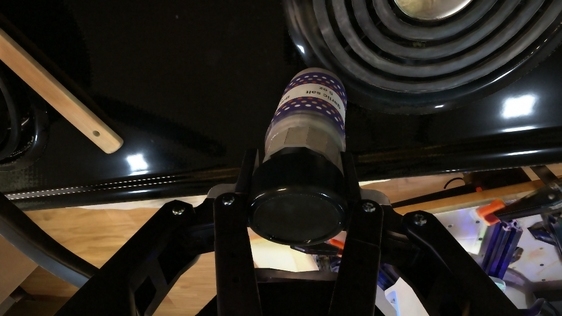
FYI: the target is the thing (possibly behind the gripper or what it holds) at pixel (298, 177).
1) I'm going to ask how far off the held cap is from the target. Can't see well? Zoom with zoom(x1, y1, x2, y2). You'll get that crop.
zoom(220, 90, 360, 230)
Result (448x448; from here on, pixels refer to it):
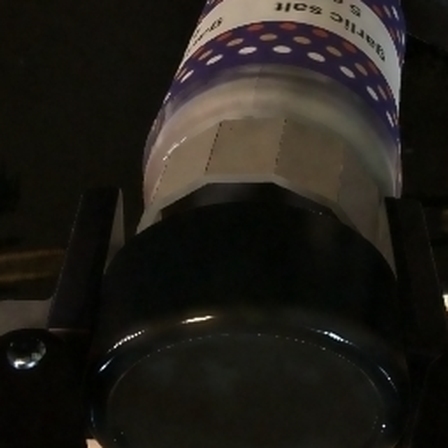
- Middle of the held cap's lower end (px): (250, 303)
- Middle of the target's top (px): (251, 279)
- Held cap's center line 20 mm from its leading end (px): (246, 414)
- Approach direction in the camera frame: [0.17, -0.56, 0.81]
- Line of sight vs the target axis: 38°
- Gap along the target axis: 5.2 mm
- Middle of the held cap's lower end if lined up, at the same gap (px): (247, 300)
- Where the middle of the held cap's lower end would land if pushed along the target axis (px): (255, 282)
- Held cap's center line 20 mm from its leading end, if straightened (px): (231, 396)
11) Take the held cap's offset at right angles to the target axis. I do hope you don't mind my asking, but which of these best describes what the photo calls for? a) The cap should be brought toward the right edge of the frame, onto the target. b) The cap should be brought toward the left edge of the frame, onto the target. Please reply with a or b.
b
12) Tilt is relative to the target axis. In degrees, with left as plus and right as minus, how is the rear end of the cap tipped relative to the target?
-7°
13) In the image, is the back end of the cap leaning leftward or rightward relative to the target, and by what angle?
Rightward, 7°
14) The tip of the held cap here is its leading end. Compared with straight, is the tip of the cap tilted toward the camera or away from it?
The tip is tilted 9° toward the camera.
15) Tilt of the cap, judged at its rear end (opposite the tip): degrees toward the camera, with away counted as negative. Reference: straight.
-9°
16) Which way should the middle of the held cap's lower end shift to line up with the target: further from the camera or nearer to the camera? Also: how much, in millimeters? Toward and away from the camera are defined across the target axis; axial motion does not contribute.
Nearer, 0.4 mm
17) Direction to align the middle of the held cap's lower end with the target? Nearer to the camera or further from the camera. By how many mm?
Nearer, 0.4 mm
